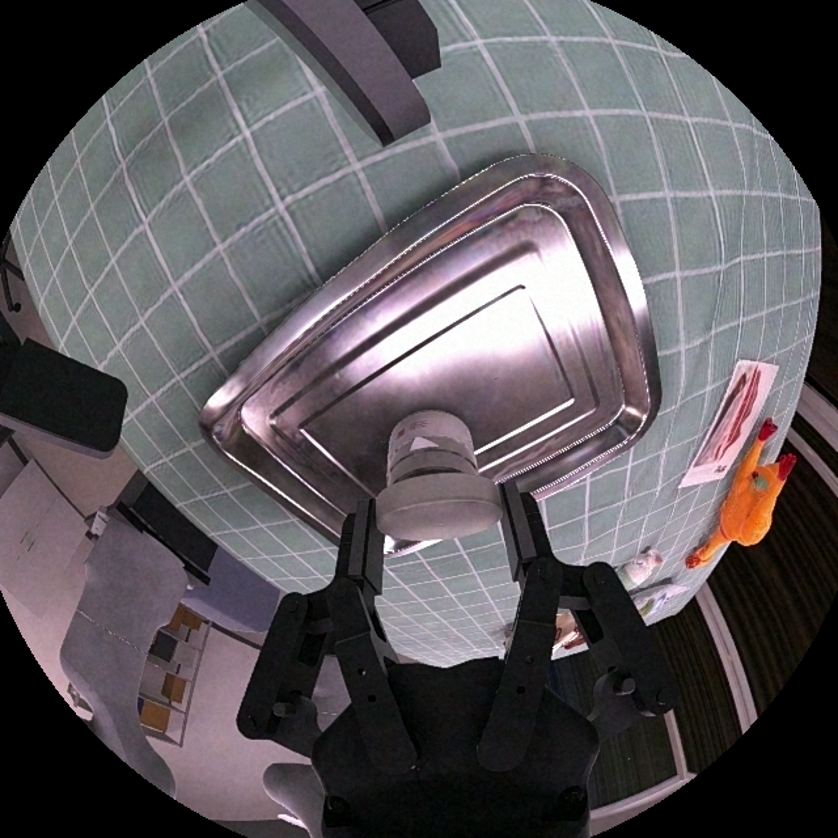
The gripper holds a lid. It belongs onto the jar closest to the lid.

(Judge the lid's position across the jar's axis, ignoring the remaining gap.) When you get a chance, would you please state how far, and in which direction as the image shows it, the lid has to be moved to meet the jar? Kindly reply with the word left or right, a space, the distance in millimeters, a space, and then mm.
left 1.8 mm

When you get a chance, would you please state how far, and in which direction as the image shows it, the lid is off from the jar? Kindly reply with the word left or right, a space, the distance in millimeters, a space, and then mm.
right 1.8 mm

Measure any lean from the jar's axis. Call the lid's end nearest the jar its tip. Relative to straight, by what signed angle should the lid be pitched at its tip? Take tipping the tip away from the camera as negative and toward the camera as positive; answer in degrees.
-19°

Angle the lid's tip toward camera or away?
away

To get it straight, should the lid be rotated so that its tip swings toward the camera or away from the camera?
Away from the camera

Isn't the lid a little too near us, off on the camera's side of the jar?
Yes

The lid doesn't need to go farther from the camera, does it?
Yes, it does.
